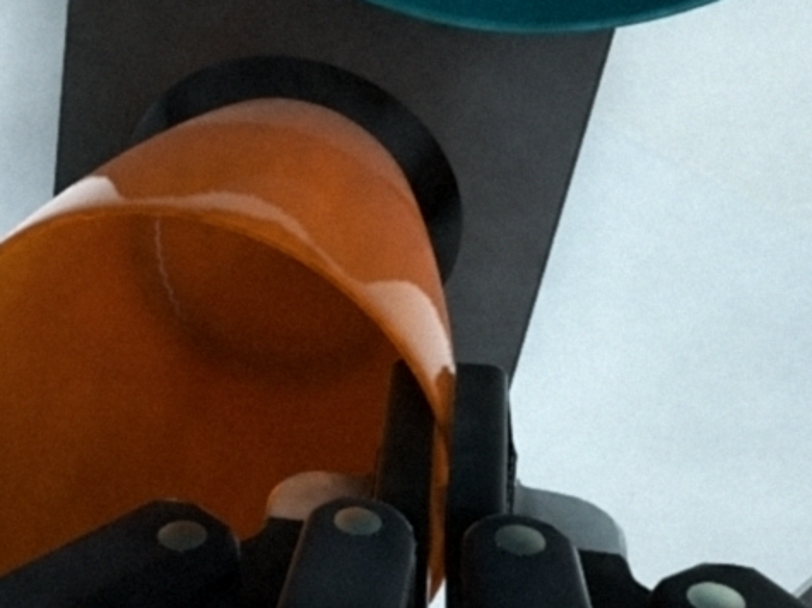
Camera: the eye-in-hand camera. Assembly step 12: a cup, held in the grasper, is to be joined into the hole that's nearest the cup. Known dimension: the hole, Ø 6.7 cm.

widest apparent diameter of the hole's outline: 347 px
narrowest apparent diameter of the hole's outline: 284 px
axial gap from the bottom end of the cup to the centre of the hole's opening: 4 mm
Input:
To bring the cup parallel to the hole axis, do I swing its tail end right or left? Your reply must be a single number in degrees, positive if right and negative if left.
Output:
3.4
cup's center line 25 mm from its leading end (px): (256, 282)
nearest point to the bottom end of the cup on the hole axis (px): (283, 221)
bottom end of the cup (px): (285, 222)
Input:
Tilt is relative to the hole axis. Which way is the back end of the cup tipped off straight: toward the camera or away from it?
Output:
The back end is tipped toward the camera.
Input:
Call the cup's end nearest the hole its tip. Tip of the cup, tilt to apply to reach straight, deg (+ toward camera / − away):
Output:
7.4°
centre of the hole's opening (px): (286, 209)
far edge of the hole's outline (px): (245, 336)
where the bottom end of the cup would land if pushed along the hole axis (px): (288, 210)
